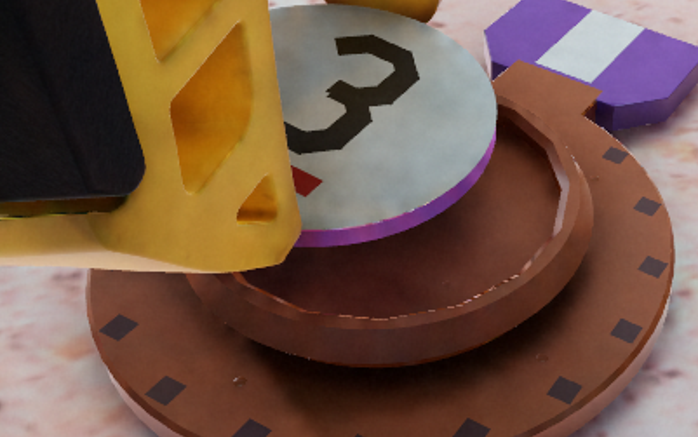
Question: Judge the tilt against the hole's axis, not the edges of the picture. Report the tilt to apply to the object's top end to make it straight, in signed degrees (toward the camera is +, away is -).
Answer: -4.4°
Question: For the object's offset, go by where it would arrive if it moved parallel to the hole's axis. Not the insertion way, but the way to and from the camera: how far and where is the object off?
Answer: 5.0 mm too far from the camera
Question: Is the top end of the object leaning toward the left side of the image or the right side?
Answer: Right side
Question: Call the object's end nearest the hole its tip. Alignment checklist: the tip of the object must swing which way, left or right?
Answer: right
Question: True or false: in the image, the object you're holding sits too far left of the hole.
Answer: True
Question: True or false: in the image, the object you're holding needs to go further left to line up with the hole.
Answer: False
